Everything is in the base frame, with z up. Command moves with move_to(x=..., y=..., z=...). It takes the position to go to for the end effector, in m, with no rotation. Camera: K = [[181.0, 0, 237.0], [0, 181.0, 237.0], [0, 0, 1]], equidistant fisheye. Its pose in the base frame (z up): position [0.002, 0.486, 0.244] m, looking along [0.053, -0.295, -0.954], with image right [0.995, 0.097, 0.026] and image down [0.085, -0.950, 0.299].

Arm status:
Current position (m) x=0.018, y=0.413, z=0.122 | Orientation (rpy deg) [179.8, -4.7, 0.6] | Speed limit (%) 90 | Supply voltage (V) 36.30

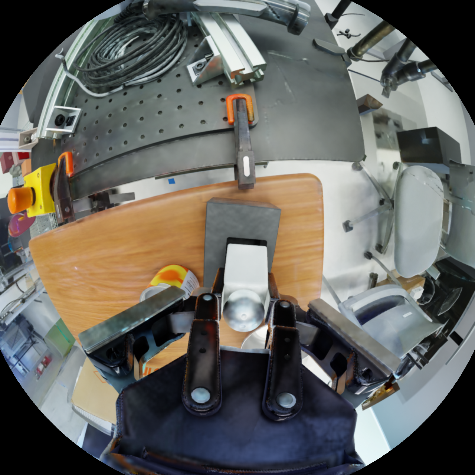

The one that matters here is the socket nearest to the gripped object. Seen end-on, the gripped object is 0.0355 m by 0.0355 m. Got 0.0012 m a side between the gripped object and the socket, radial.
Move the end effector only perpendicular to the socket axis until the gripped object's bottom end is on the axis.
move_to(x=0.017, y=0.415, z=0.122)
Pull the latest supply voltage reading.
36.30 V
